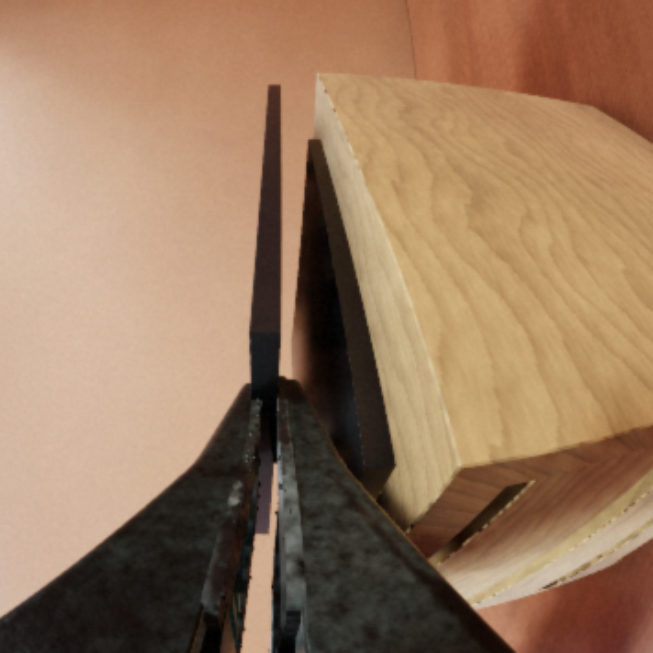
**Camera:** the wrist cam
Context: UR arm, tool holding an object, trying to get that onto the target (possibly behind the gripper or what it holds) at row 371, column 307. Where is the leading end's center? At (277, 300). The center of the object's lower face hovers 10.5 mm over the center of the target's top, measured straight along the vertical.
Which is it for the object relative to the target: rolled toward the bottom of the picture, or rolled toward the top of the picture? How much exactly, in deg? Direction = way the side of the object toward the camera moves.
2.5° down

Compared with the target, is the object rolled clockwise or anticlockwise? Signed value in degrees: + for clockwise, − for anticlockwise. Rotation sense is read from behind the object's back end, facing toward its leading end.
2.5

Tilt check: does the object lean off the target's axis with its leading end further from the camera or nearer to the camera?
Nearer

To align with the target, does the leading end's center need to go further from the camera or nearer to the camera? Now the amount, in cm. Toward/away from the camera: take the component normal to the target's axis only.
Can't tell exactly from this view: probably between 1.50 cm nearer and 0.50 cm further. A closer look or another angle would help.

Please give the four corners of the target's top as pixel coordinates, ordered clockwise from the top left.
(308, 137), (364, 468), (295, 599), (290, 343)

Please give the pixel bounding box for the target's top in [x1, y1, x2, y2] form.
[290, 137, 364, 599]

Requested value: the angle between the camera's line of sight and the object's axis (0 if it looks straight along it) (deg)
89.5

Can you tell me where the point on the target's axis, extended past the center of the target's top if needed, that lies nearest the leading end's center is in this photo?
(275, 371)
